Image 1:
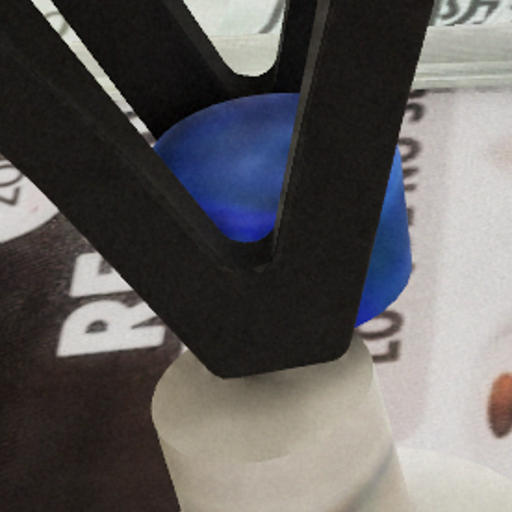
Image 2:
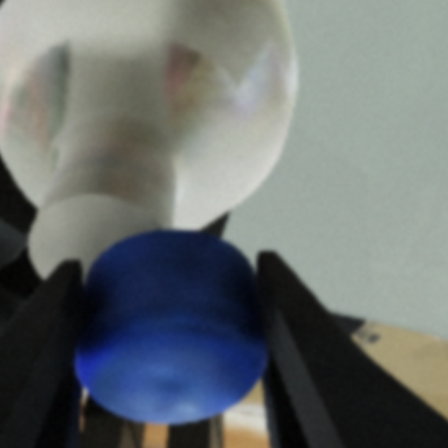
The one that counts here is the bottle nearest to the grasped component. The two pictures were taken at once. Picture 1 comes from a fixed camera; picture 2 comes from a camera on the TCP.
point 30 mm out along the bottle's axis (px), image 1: (195, 163)
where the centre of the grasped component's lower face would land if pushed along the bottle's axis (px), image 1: (291, 308)
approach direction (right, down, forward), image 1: [0.20, 0.76, 0.61]
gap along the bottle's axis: 0.0048 m
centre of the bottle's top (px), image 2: (99, 252)
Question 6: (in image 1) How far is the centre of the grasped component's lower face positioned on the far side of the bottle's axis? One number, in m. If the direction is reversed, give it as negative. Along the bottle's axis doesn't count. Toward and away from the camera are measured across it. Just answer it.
0.0118
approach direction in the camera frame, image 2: [0.02, -0.43, 0.90]
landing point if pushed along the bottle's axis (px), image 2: (173, 268)
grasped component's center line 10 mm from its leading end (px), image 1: (271, 195)
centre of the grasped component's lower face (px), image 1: (281, 274)
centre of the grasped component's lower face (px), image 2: (171, 289)
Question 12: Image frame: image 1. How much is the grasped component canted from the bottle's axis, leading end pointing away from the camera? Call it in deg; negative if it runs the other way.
-4
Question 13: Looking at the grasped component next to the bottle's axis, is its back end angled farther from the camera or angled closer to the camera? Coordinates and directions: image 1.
farther
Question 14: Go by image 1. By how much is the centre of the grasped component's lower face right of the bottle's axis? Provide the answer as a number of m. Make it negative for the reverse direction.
0.0054
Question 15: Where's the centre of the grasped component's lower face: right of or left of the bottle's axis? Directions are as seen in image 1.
right
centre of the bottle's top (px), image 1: (262, 387)
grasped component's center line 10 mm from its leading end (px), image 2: (172, 344)
